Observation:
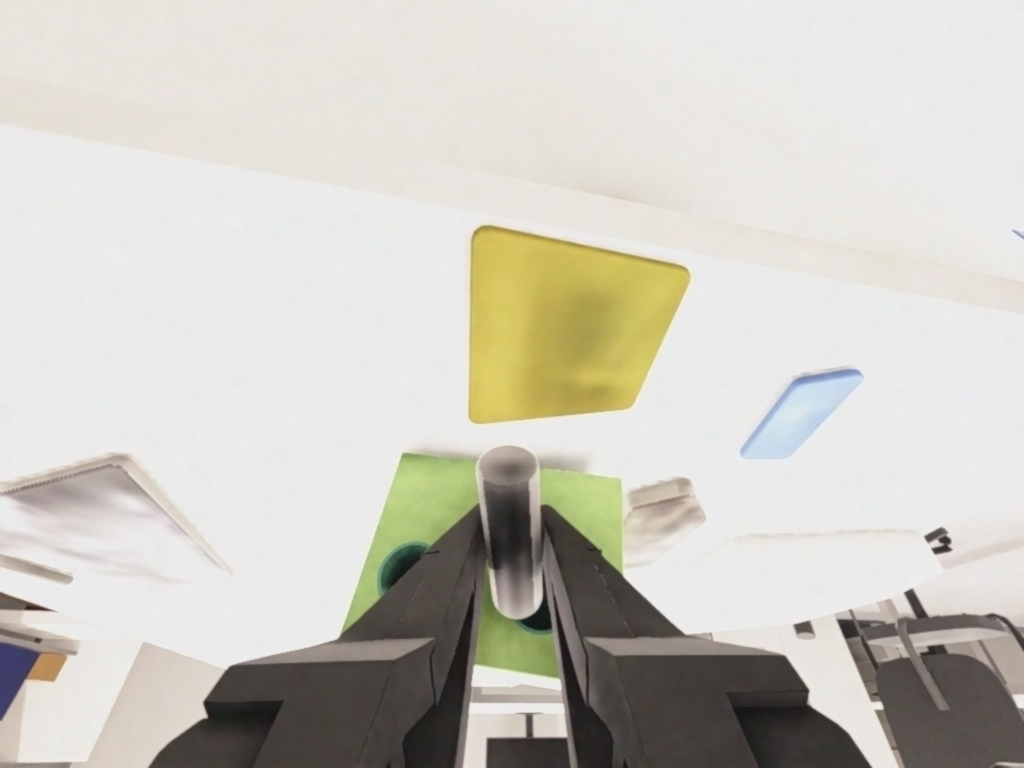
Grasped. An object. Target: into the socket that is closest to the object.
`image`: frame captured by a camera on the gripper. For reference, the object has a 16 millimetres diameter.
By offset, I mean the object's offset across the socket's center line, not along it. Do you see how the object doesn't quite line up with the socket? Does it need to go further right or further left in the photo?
It needs to go further right.

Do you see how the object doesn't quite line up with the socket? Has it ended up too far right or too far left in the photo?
It's ended up too far left.

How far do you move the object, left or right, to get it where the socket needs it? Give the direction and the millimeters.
7.7 mm right

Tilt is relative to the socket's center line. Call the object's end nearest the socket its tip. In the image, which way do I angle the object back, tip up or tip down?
Tip up

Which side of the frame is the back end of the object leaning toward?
Left

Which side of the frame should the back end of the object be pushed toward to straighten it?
Right

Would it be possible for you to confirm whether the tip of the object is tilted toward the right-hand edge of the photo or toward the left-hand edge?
It is tilted toward the right-hand edge.

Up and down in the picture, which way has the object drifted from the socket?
Down

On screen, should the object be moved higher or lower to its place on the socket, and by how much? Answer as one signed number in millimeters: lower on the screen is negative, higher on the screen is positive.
+1.9 mm

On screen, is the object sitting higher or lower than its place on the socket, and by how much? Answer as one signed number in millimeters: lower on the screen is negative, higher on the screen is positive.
-1.9 mm
